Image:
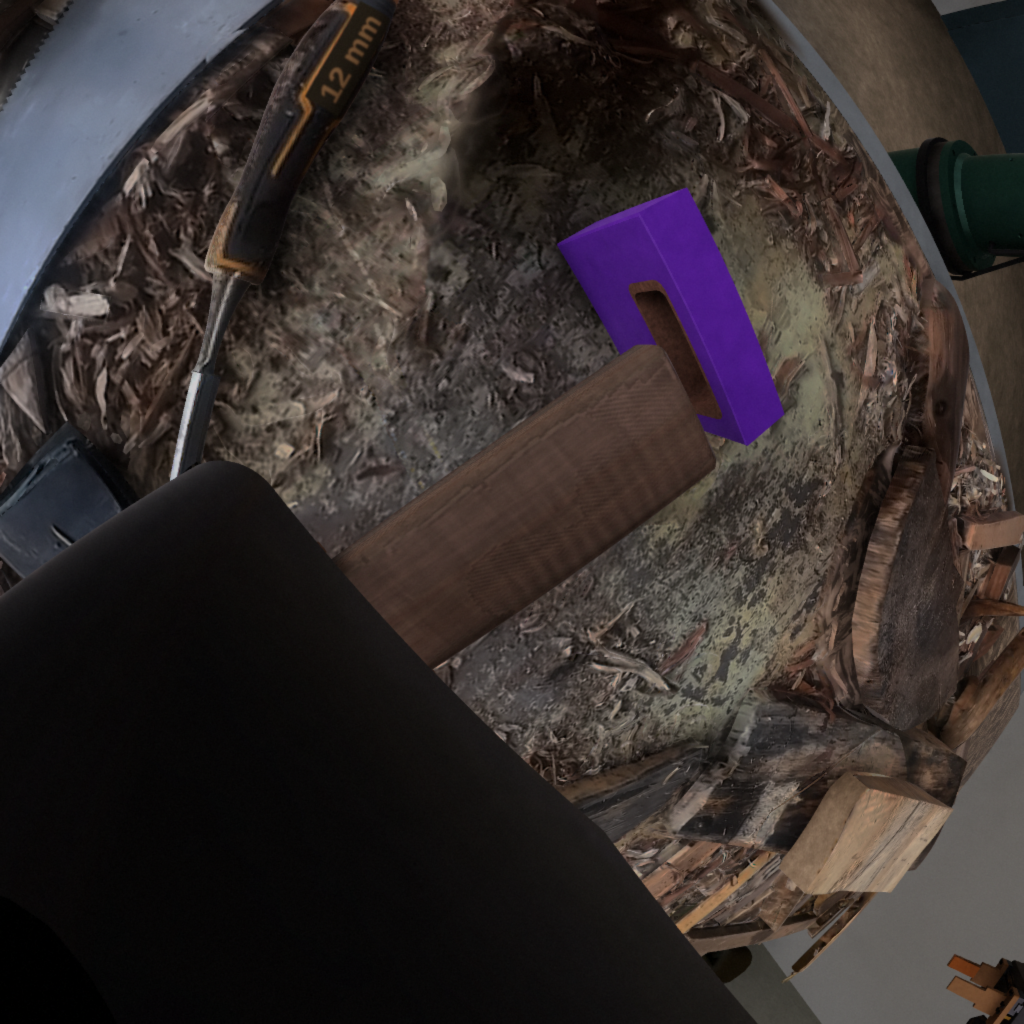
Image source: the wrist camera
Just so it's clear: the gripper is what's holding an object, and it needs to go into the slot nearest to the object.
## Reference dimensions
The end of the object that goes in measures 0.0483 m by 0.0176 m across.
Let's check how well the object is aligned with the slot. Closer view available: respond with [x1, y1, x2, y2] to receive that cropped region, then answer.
[350, 140, 950, 740]
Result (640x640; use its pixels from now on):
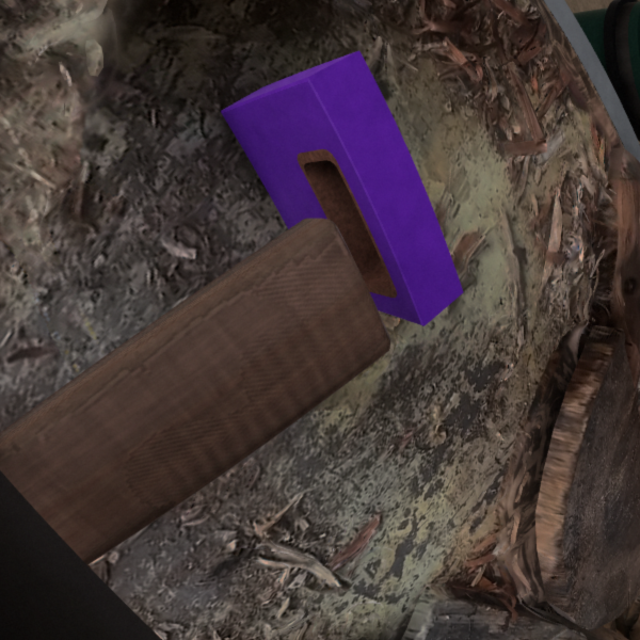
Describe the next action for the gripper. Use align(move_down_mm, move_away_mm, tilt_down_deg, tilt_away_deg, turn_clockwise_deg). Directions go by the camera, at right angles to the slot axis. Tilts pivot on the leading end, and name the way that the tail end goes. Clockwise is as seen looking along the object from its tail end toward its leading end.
align(-16.0, 18.3, 1, -1, 2)
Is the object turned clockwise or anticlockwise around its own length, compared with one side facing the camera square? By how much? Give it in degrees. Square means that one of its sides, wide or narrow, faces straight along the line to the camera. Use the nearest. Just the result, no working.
clockwise, 24.4°
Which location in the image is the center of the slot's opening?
(348, 225)
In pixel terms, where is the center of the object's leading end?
(354, 281)
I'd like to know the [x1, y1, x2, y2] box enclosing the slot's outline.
[300, 159, 393, 290]
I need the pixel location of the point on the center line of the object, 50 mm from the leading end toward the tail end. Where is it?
(225, 373)
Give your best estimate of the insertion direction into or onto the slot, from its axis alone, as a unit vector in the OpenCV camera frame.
[0.80, -0.60, 0.04]
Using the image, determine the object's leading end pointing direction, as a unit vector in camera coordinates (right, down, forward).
[0.82, -0.58, 0.02]
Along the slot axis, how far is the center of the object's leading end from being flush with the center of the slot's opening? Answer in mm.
19.9 mm
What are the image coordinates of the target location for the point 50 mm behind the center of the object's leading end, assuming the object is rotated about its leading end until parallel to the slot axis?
(227, 376)
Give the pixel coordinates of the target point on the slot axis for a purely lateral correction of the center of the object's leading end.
(307, 255)
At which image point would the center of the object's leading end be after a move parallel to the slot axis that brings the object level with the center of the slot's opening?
(397, 248)
